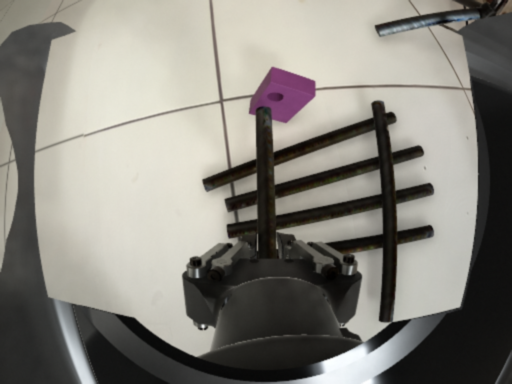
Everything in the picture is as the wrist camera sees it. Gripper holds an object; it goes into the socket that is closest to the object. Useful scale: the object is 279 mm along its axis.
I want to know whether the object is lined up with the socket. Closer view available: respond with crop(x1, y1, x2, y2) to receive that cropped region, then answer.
crop(230, 70, 330, 170)
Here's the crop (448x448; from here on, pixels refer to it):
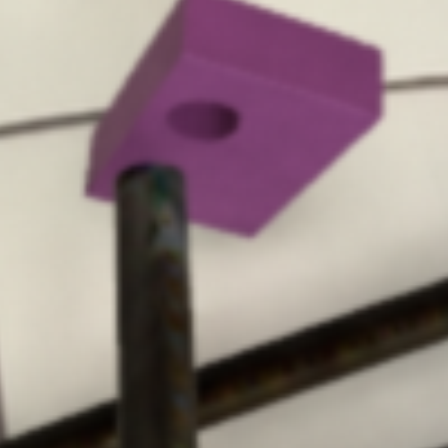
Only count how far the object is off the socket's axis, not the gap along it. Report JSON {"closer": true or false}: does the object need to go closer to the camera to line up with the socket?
{"closer": true}
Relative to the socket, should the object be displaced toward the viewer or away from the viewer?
Toward the viewer
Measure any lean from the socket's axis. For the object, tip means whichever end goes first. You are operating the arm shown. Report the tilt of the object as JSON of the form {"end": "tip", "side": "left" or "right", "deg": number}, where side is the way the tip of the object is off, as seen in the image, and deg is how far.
{"end": "tip", "side": "left", "deg": 6}
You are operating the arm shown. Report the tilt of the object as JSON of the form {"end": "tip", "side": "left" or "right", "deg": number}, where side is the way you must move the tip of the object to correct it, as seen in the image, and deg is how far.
{"end": "tip", "side": "right", "deg": 6}
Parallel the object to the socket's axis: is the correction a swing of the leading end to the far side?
no
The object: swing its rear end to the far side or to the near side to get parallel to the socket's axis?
far side
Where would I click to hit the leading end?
(151, 183)
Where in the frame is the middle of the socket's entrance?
(204, 121)
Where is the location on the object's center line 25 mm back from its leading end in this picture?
(154, 269)
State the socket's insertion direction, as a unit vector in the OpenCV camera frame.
[0.10, -0.98, 0.20]
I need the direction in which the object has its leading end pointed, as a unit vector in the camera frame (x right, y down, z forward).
[-0.01, -0.96, 0.28]
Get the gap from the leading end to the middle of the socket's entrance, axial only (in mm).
17
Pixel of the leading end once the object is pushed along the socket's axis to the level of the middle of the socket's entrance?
(157, 126)
